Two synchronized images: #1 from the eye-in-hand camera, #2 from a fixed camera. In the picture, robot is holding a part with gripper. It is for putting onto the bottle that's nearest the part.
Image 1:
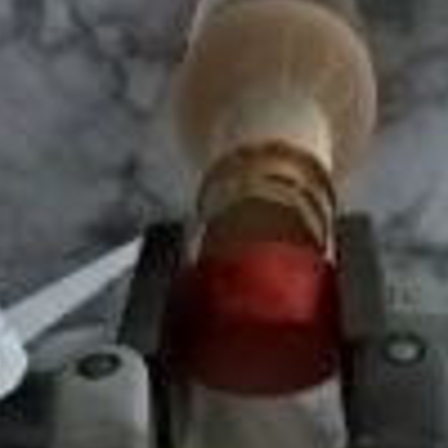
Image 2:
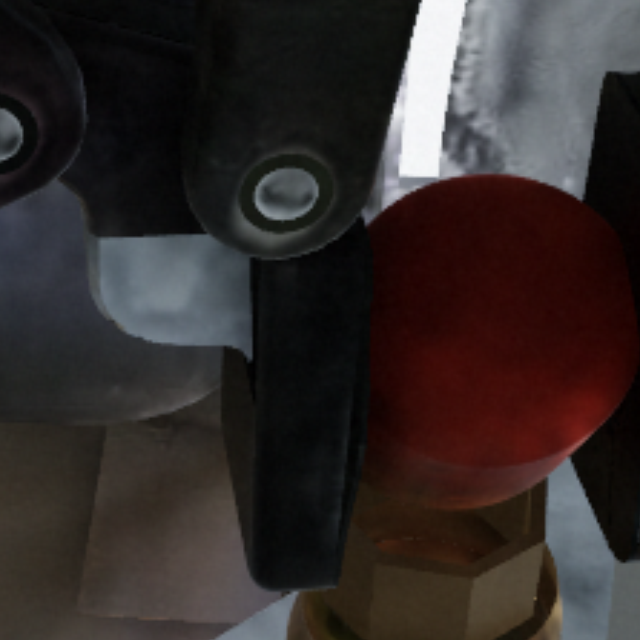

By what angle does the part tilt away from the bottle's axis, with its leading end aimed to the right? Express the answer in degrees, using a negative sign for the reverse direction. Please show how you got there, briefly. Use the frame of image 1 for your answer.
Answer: Leading end at (259,285)
10 mm back along its center line: (258,344)
If it were straight, that would be at (257,317)
The difference has a component of 2.9 px to the right
At about 6.72 px/mm, that's 2.9 / 6.72 = 0.4 mm
Its rear end leans asin(0.4 / 10) = 2° that way, so its leading end points to the left
Answer: -2
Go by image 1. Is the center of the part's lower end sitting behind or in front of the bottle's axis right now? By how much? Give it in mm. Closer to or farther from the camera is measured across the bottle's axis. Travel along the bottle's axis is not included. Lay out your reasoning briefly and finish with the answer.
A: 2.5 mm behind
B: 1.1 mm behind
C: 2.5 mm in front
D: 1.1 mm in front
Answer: Image 1: leading end at (259,285), bottle at (258,254)
Image 2: leading end at (451,367), bottle at (432,488)
Let g be the gap along the axis, d the offset away from image 1's camera, and s the offset to the right in image 1
s ≈ 0.6 mm
In image 1 it looks 4.7 mm out along the axis: 0.43 g + 0.9 d = 4.7
In image 2 it looks 10.3 mm out along the axis: 0.72 g - 0.68 d + 0.14 s = 10.3
Solving: g = 13.2 mm, d = -1.1 mm
Answer: D
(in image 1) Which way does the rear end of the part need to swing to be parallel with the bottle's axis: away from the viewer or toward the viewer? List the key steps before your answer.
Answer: If it were straight, the part would be seen about 27° from end-on
It's seen about 58° from end-on
Its rear end leans 58 - 27 = 31° away from the viewer, so its leading end points toward the viewer
Answer: Toward
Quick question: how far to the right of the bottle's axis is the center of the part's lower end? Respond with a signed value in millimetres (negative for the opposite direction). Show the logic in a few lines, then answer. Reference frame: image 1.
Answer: Leading end at (259,285), bottle at (258,254)
Gap along the axis ≈ 13.1 mm
Pushed straight on, it lands at (262,249)
Its miss has a component of 3.3 px to the right
Scale that way ≈ 5.98 px/mm
Offset = 3.3 / 5.98 = 0.6 mm
Answer: +0.6
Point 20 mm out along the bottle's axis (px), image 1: (254,313)
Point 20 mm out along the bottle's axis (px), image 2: (453,311)
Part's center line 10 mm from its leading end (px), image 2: (474,326)
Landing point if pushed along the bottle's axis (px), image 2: (437,480)
